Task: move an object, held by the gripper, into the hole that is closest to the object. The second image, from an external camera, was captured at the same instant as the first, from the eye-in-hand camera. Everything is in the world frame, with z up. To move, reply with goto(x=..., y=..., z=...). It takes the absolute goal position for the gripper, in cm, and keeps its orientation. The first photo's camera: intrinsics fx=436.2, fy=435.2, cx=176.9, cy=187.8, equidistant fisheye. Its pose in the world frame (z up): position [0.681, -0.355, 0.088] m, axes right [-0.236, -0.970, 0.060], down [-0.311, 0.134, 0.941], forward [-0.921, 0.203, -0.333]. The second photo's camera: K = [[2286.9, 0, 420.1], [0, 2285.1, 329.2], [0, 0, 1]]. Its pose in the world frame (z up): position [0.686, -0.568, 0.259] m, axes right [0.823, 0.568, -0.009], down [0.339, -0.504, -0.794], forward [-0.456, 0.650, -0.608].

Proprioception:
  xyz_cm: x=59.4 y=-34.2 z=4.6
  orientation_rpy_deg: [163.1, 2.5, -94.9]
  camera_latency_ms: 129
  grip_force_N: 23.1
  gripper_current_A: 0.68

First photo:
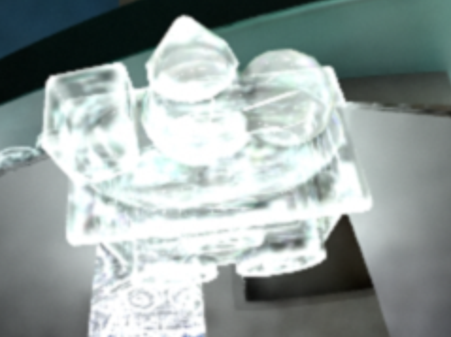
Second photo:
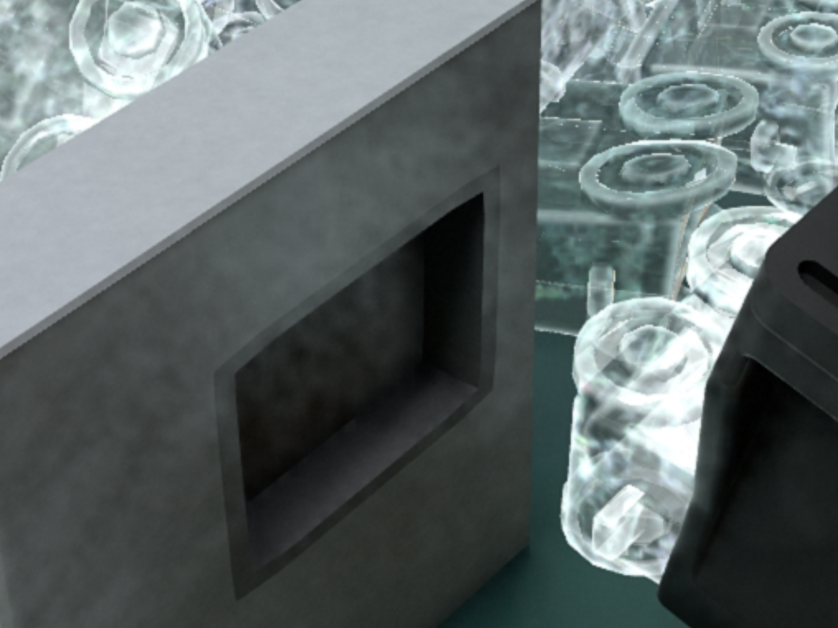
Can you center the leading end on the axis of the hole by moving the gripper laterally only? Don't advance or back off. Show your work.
Now at x=59.4 y=-34.2 z=4.6
Move by x=-0.2 y=-3.0 z=0.2
x: 59.4 - 0.2 = 59.2
y: -34.2 - 3.0 = -37.2
z: 4.6 + 0.2 = 4.8
Final answer: goto(x=59.2, y=-37.2, z=4.8)
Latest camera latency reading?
129 ms
